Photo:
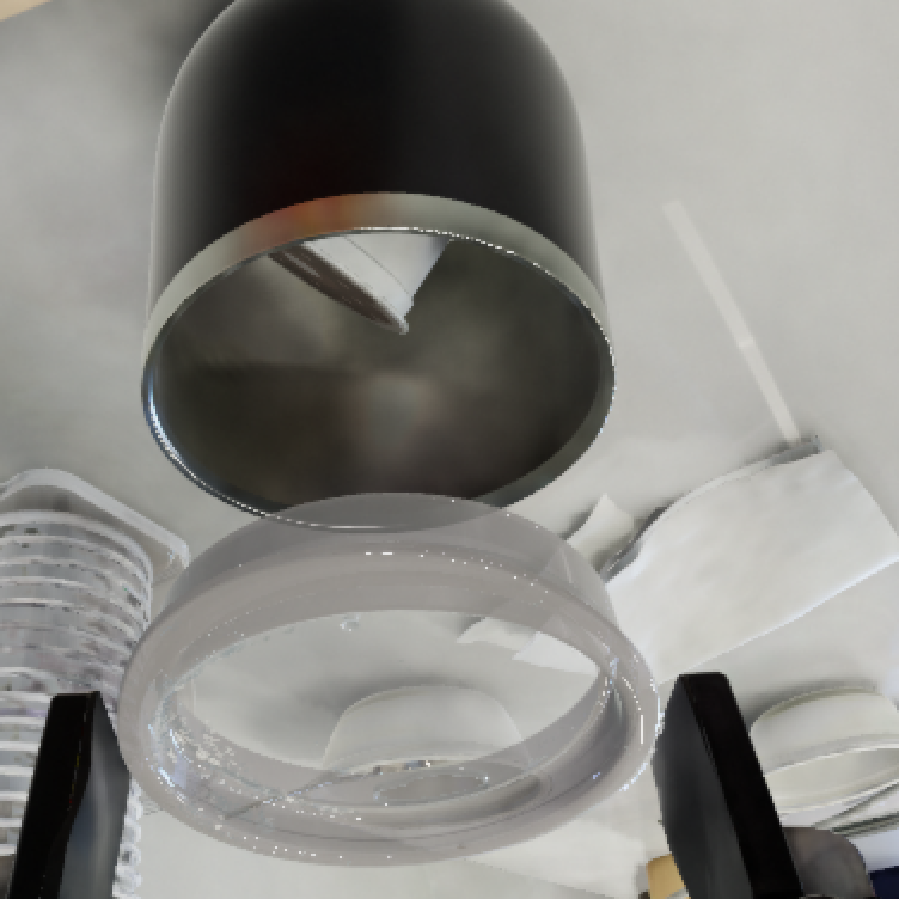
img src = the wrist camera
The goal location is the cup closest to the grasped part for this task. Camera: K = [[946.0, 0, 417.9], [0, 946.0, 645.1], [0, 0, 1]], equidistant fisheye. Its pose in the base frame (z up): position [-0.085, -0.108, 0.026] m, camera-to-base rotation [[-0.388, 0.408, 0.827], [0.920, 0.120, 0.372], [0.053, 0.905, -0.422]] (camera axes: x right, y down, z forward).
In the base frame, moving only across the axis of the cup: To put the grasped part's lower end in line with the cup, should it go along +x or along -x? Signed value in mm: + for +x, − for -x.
-11.0

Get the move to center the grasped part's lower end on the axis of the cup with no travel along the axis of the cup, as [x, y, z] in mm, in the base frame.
[-11.0, -4.3, 0.0]

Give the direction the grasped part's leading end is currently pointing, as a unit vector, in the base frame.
[0.20, 0.08, -0.98]

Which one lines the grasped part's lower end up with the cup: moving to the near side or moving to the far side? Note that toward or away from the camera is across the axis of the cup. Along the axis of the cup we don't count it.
near side

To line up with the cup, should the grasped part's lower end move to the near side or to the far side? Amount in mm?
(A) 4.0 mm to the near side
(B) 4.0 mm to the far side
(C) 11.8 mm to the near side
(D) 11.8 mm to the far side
C

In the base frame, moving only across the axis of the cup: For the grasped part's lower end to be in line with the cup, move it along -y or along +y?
-y

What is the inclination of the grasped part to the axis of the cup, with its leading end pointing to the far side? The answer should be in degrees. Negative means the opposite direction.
12

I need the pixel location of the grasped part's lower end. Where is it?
(388, 661)

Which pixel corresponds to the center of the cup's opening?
(379, 409)

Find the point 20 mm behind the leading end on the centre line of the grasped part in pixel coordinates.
(394, 774)

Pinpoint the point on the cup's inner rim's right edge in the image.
(604, 404)

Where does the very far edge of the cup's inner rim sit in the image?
(384, 529)

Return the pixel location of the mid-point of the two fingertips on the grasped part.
(386, 664)

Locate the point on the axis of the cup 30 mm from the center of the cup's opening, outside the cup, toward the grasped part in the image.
(385, 566)

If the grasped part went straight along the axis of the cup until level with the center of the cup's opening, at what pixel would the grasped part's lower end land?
(379, 451)
